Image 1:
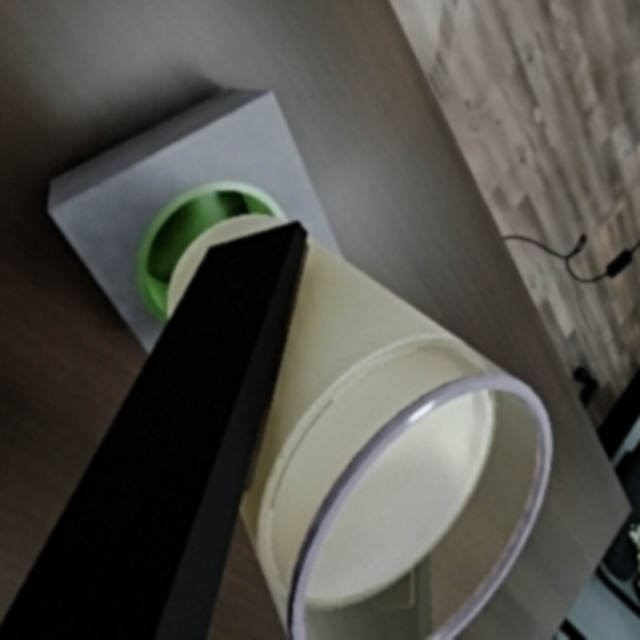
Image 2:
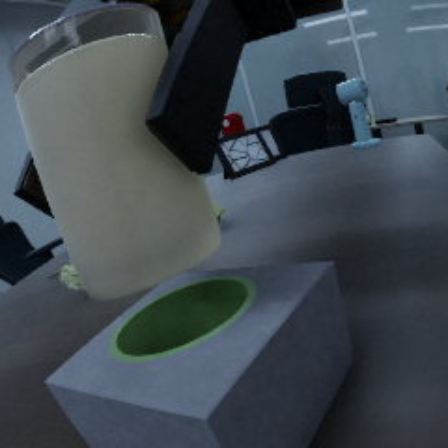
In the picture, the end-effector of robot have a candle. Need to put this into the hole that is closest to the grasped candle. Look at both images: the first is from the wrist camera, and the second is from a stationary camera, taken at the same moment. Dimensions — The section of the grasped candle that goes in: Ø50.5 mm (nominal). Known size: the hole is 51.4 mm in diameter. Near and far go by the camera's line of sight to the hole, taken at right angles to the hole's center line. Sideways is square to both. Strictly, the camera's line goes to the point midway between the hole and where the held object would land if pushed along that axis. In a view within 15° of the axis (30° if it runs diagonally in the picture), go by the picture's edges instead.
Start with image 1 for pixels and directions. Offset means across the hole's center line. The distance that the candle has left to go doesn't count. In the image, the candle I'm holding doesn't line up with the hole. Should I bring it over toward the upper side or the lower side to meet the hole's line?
upper
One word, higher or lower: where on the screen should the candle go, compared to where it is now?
higher
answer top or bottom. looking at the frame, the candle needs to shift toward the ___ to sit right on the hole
top
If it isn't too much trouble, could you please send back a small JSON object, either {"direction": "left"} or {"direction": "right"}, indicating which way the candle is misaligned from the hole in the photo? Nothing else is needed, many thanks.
{"direction": "right"}
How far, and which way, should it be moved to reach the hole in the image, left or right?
1.5 mm left
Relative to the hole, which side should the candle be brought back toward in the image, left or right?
Left
